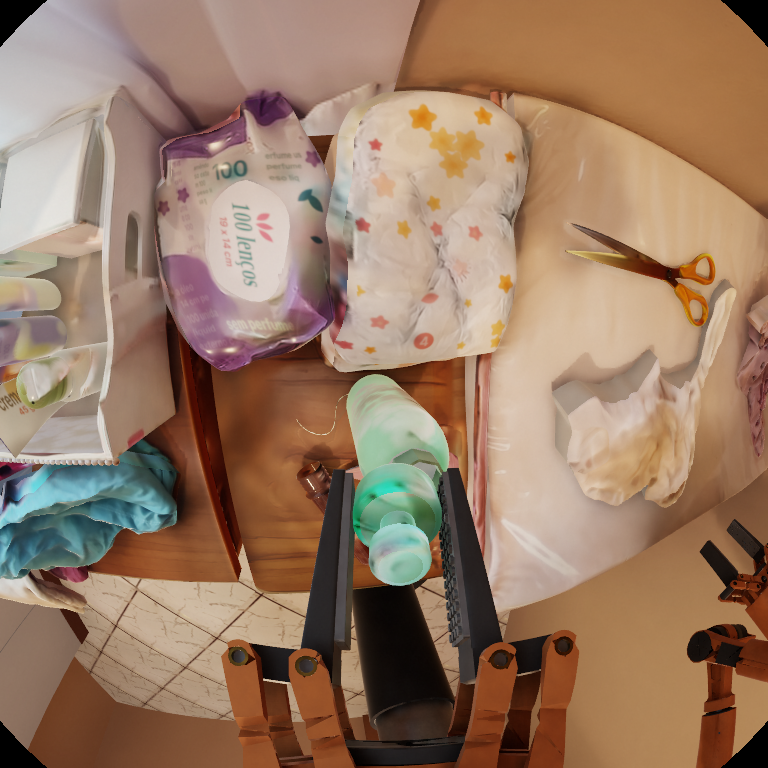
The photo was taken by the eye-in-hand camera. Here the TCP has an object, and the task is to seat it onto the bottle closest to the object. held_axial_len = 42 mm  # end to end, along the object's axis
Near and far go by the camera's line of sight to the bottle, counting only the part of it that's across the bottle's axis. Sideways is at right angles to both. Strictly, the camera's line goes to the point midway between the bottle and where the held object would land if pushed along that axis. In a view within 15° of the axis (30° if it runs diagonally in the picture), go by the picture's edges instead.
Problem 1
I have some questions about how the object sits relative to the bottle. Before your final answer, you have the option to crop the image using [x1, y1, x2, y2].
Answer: [200, 400, 450, 650]
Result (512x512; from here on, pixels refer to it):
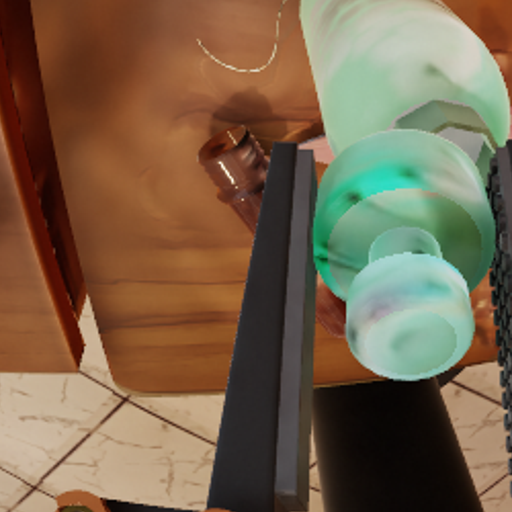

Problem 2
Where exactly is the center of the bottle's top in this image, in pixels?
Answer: (451, 173)

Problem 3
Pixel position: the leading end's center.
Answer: (401, 203)

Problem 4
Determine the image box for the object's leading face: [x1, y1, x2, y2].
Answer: [316, 128, 484, 270]

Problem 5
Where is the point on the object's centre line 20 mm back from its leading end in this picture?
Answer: (405, 260)

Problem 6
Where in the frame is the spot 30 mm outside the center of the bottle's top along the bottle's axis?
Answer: (488, 238)

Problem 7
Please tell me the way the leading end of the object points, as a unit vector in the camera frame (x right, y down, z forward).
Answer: [-0.01, -0.21, 0.98]

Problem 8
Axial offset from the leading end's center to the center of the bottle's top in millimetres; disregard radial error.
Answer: 26 mm

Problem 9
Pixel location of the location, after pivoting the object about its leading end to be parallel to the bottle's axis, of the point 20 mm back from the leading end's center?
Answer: (422, 258)

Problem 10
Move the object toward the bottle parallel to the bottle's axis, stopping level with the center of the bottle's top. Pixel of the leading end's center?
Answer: (379, 148)

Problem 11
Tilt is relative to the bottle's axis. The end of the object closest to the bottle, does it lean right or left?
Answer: It leans right.

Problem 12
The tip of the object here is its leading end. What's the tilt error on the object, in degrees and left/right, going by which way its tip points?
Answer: 9° right

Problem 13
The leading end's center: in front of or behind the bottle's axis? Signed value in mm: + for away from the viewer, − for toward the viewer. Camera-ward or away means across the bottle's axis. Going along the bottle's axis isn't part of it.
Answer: -15
